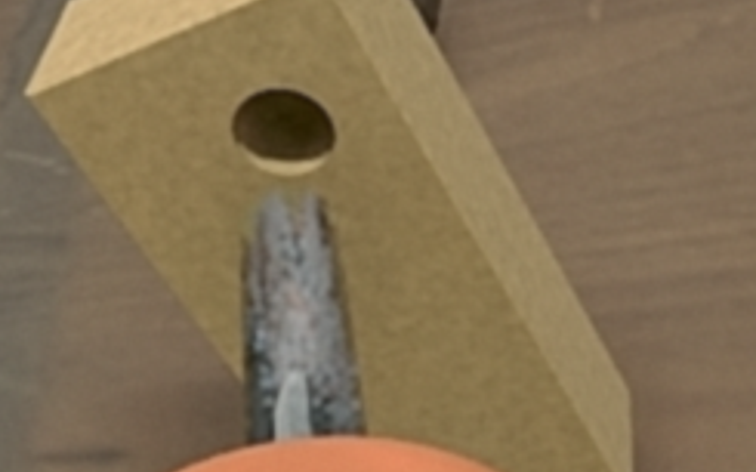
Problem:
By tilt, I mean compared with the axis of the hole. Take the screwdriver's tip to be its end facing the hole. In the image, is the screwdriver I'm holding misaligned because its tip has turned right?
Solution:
No
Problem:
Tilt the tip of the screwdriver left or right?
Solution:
Right
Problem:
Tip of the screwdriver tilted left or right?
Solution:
Left
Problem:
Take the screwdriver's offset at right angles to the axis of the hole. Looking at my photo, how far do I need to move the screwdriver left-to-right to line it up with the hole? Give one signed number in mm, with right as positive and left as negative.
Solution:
-2.5 mm
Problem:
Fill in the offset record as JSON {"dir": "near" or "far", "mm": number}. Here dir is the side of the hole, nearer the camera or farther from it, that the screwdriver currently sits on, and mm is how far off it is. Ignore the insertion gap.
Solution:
{"dir": "near", "mm": 2.9}
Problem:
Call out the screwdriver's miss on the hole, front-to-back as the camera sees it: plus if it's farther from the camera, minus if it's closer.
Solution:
-2.9 mm
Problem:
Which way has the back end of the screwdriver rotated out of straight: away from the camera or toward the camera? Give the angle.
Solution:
Toward the camera, 12°
